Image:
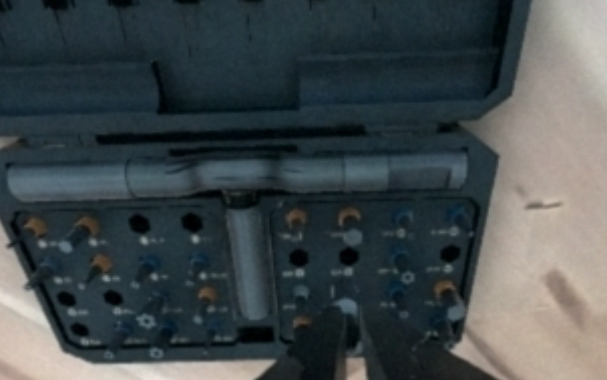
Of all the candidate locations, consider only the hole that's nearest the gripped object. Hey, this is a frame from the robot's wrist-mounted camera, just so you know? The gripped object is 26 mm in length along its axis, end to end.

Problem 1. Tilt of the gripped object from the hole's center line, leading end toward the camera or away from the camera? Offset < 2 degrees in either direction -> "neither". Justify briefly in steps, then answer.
Leading end at (342, 285)
20 mm back along its center line: (349, 334)
If it were straight, that would be at (347, 330)
The difference has a component of 4.4 px away from the camera
At about 3.03 px/mm, that's 4.4 / 3.03 = 1.5 mm
Its back end leans asin(1.5 / 20) = 4° that way, so its leading end points toward the camera
Answer: Toward
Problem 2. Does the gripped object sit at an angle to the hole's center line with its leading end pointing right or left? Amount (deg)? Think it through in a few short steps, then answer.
Leading end at (342, 285)
20 mm back along its center line: (349, 334)
If it were straight, that would be at (347, 330)
The difference has a component of 0.5 px right
At about 3.94 px/mm, that's 0.5 / 3.94 = 0.1 mm
Its back end leans asin(0.1 / 20) = 0° that way
Answer: 0 degrees
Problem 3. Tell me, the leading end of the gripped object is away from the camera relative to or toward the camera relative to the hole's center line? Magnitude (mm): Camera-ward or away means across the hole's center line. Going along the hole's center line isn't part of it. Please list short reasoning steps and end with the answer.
Leading end at (342, 285), hole at (349, 256)
Gap along the axis ≈ 24.6 mm
Pushed straight in, it lands at (338, 246)
Its miss has a component of 11.4 px toward the camera
Scale that way ≈ 2.47 px/mm
Offset = 11.4 / 2.47 = 4.6 mm
Answer: Toward, 4.6 mm
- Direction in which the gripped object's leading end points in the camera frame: [-0.02, -0.57, 0.82]
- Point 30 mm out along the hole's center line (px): (357, 307)
